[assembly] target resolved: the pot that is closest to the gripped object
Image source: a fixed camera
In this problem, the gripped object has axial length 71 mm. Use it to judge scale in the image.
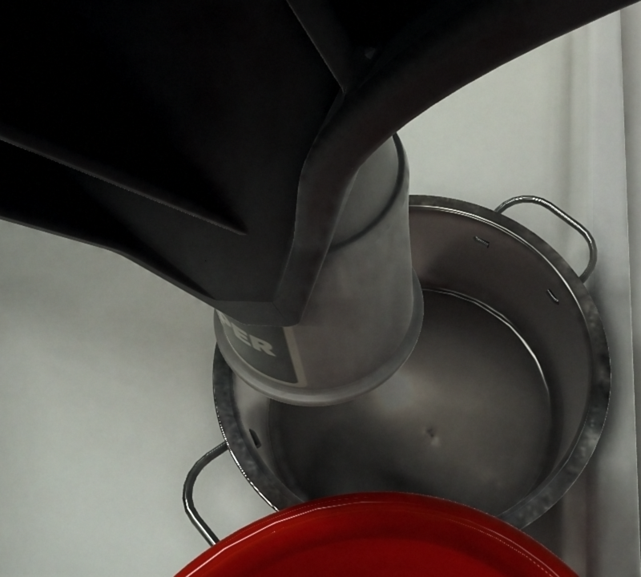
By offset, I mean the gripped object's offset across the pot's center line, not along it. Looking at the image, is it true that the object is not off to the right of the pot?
Yes

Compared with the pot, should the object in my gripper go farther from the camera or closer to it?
It should go closer to the camera.

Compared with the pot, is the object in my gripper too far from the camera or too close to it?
It's too far from the camera.

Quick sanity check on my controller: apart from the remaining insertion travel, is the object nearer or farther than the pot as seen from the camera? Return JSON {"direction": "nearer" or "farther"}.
{"direction": "farther"}
